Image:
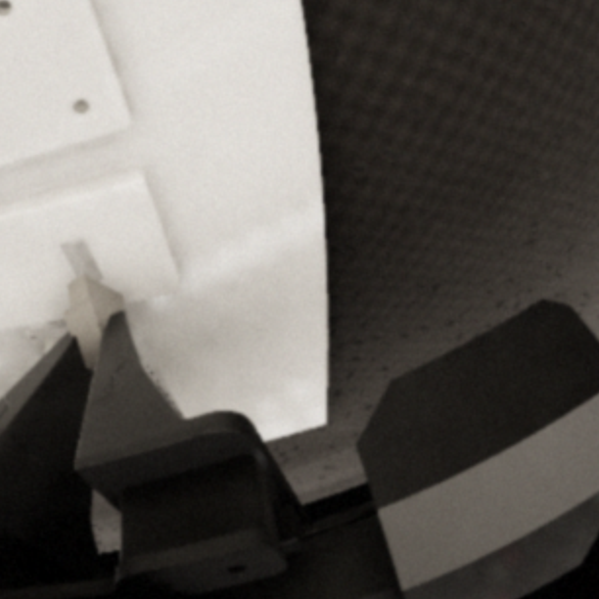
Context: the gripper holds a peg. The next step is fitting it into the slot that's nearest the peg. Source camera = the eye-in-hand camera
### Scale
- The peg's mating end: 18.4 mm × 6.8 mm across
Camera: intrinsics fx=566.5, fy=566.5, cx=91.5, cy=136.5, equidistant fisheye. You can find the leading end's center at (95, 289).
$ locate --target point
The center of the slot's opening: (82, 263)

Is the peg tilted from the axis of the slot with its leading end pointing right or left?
Left
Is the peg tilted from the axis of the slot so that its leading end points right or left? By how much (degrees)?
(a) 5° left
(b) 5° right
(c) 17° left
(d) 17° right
a
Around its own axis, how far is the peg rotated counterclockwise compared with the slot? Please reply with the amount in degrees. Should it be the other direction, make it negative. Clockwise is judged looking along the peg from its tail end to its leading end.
22
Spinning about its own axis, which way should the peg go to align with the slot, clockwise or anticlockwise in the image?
It should go clockwise.
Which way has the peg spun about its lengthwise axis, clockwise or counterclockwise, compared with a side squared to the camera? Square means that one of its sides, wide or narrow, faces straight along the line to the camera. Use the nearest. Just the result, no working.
Counterclockwise
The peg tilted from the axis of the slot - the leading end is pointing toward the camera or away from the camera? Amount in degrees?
Toward, 7°
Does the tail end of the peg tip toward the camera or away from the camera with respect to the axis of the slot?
Away
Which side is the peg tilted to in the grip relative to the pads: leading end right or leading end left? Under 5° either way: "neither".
neither
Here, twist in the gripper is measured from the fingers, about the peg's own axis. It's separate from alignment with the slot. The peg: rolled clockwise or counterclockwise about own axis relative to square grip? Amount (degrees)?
Counterclockwise, 12°
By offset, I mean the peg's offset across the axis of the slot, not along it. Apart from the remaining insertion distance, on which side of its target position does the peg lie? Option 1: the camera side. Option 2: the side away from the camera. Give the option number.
2
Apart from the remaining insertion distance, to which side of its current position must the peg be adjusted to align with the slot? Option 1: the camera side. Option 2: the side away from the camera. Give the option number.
1
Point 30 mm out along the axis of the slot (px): (85, 347)
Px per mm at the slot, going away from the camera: 2.3
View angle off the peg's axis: 58°
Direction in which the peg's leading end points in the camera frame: [-0.13, -0.66, 0.74]
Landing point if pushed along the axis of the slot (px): (95, 279)
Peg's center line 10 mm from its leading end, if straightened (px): (97, 316)
